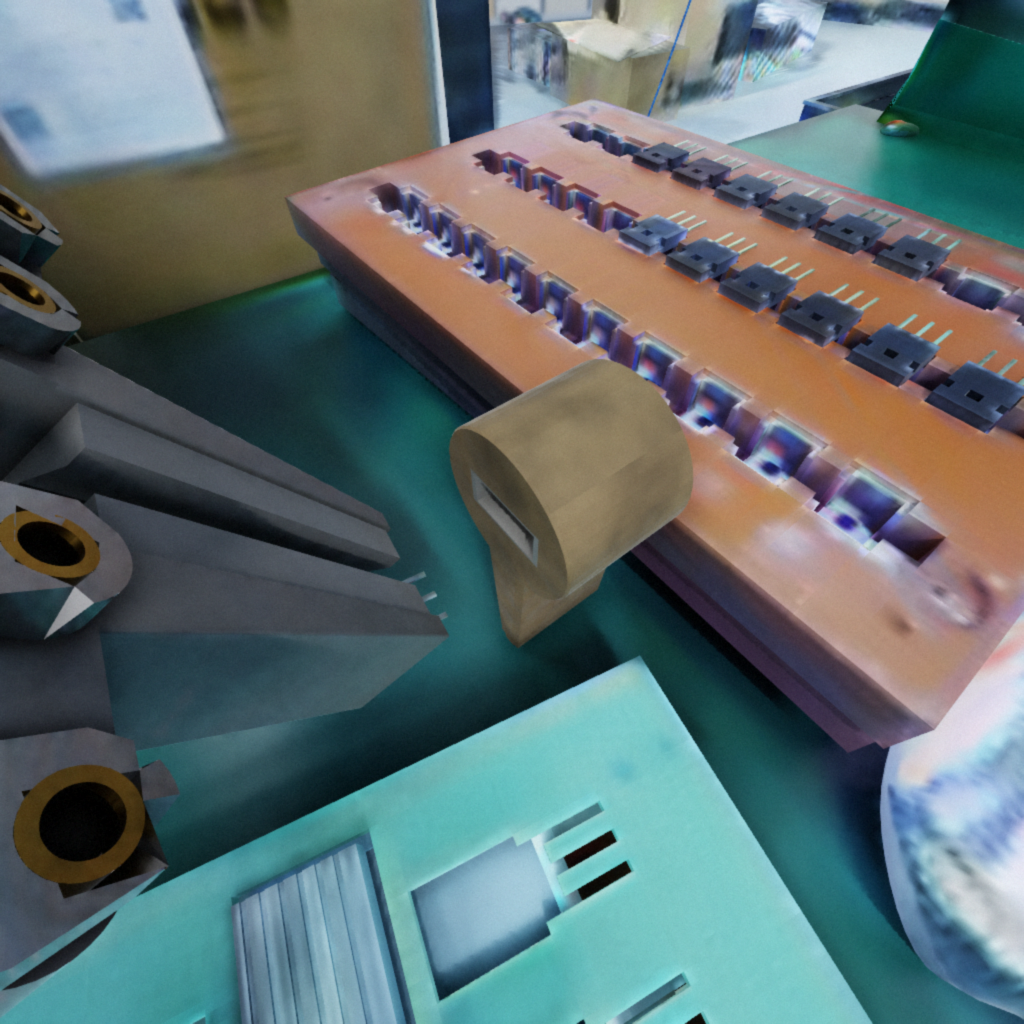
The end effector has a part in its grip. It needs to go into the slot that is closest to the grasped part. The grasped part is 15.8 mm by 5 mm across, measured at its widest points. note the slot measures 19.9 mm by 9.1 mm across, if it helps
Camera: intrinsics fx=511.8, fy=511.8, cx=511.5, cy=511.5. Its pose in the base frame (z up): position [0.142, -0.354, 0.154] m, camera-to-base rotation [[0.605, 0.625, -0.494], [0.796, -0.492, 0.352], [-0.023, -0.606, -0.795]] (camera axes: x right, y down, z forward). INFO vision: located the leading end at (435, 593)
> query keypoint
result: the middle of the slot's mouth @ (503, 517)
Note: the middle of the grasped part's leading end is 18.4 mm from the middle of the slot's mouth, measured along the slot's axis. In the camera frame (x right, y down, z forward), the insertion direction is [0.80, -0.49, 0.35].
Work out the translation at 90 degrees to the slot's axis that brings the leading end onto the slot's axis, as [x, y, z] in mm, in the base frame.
[0.7, 0.0, 13.1]
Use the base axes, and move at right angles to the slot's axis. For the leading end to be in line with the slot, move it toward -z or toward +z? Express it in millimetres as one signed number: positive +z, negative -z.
13
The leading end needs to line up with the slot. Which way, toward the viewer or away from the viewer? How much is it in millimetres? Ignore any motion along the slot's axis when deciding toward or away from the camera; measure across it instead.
12 mm toward
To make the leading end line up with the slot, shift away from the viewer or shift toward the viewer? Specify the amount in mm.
12 mm toward
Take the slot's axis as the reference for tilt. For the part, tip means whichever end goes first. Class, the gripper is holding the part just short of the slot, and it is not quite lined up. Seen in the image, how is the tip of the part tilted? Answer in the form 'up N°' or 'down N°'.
down 8°
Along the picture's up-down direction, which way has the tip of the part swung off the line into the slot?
Downward
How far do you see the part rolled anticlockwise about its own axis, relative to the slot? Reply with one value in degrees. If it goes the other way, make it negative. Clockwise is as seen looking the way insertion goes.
-4
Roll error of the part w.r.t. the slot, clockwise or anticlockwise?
clockwise
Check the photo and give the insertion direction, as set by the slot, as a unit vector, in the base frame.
[0.00, 1.00, 0.00]
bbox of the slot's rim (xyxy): [474, 474, 533, 561]
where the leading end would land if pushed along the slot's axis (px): (503, 549)
